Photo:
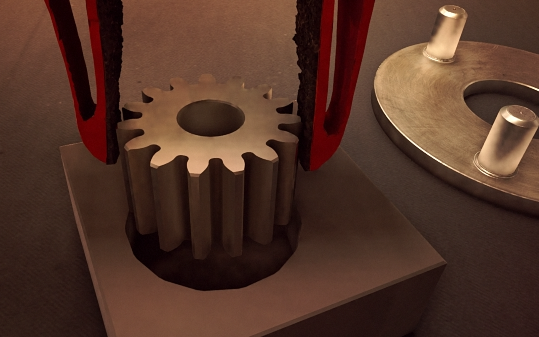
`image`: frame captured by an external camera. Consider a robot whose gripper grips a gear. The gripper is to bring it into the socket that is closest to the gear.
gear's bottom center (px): [212, 198]
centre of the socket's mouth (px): [215, 218]
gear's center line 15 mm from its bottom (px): [211, 152]
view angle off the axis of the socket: 44 degrees
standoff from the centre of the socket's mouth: 5.2 mm
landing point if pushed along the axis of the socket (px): [212, 212]
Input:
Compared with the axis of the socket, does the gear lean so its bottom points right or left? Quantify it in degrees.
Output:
2 degrees right
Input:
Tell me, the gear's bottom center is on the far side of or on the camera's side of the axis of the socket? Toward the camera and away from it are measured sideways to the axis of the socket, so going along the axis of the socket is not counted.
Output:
far side
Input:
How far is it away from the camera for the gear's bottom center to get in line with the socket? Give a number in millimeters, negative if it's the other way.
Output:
-2.1
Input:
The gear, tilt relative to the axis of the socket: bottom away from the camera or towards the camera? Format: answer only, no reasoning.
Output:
towards
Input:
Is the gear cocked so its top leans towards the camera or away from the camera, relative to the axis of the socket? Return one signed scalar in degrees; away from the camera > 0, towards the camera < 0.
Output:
2
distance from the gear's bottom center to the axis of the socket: 2.3 mm
